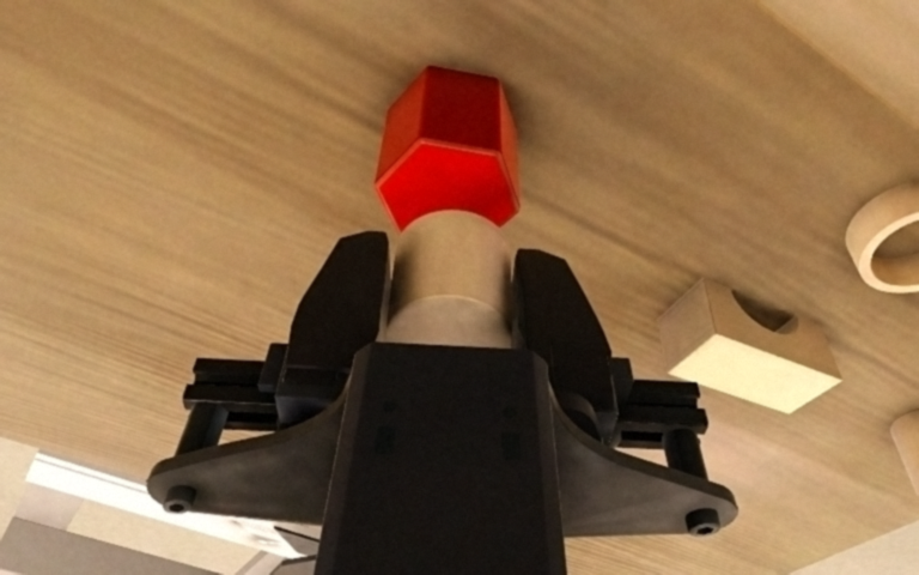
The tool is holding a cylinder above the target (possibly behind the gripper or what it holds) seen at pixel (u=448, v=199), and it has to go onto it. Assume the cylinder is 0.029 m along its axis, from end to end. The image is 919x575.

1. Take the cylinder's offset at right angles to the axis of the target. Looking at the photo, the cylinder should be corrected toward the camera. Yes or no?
No
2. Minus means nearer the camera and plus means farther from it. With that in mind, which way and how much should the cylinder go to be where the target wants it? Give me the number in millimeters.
+5.1 mm
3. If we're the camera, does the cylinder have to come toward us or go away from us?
away from us
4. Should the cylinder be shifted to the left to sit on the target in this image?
Yes
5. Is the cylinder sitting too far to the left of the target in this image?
No
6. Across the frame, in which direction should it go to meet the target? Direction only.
left
